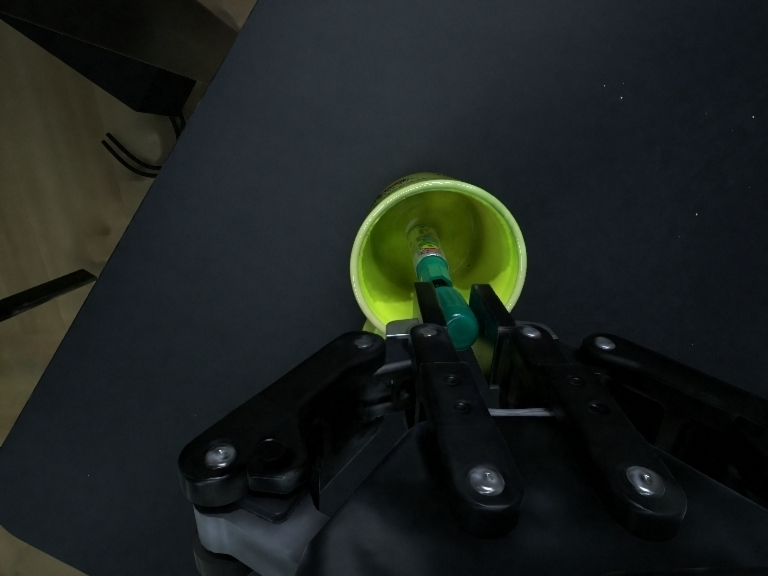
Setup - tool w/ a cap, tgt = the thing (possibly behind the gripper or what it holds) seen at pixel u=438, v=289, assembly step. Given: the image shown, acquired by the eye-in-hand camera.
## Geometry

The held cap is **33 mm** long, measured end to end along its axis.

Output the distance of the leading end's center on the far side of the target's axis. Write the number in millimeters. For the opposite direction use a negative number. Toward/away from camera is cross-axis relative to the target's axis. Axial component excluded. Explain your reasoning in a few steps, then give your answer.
Leading end at (443, 307), target at (438, 289)
Gap along the axis ≈ 9.6 mm
Pushed straight on, it lands at (441, 299)
Its miss has a component of 10.0 px to the far side
Scale that way ≈ 2.22 px/mm
Offset = 10.0 / 2.22 = 4.5 mm
Answer: 4.5
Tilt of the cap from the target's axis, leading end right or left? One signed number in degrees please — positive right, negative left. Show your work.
Leading end at (443, 307)
30 mm back along its center line: (457, 330)
If it were straight, that would be at (452, 336)
The difference has a component of 6.0 px right
At about 2.94 px/mm, that's 6.0 / 2.94 = 2.0 mm
Its rear end leans asin(2.0 / 30) = 4° that way, so its leading end points left
Answer: -4
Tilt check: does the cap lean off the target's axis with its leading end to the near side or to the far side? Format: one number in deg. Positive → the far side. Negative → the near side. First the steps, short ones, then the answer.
If it were straight, the cap would be seen about 21° from end-on
It's seen about 18° from end-on
Its rear end leans 21 - 18 = 3° to the near side, so its leading end points to the far side
Answer: 3
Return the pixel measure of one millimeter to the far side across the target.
2.2
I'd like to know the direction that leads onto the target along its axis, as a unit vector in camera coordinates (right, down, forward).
[0.02, -0.30, 0.95]
